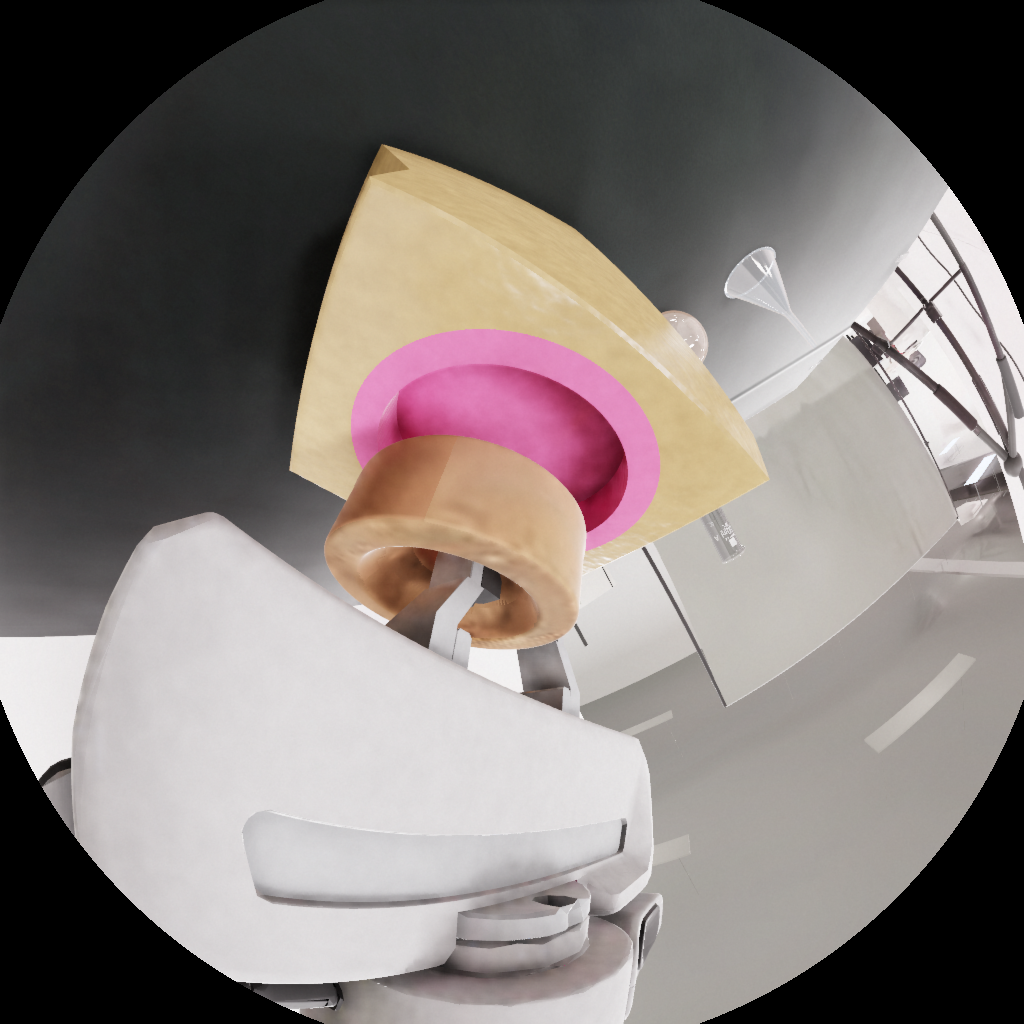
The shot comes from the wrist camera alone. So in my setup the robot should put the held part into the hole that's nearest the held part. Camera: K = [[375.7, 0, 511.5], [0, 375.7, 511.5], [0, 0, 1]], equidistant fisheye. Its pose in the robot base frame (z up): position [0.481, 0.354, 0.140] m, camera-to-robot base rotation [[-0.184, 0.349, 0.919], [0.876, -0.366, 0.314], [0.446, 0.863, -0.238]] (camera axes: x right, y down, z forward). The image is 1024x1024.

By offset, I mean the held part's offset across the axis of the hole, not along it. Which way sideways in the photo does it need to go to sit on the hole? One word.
right
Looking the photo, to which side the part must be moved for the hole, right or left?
Right
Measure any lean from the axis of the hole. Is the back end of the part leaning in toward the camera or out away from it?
toward
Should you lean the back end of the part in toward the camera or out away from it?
away
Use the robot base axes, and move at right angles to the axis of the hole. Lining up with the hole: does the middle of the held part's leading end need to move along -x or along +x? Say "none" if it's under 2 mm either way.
-x
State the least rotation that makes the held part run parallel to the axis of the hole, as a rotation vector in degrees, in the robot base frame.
[-1, 2, 2]
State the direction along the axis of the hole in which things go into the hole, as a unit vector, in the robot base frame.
[0.23, 0.63, -0.75]
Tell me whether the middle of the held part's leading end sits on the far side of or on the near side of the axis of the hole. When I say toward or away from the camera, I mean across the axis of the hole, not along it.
Far side
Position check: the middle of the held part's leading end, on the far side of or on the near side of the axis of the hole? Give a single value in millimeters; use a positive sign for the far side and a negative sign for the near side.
+13.8
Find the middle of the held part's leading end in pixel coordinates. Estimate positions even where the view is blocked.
(468, 524)
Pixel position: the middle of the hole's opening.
(497, 475)
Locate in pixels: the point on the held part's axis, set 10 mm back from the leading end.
(460, 548)
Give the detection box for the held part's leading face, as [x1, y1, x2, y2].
[360, 432, 585, 583]
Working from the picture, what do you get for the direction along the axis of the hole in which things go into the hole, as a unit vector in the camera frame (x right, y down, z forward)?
[0.17, -0.79, 0.59]
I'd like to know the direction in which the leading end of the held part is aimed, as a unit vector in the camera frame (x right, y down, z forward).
[0.17, -0.76, 0.63]
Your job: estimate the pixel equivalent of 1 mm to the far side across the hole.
2.0
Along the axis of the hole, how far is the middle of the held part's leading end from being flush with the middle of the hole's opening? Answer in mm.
12.9 mm
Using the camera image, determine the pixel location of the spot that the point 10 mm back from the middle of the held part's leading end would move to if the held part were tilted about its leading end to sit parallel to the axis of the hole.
(460, 549)
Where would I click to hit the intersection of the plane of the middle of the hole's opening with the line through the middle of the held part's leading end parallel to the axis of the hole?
(476, 495)
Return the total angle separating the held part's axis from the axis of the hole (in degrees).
3°
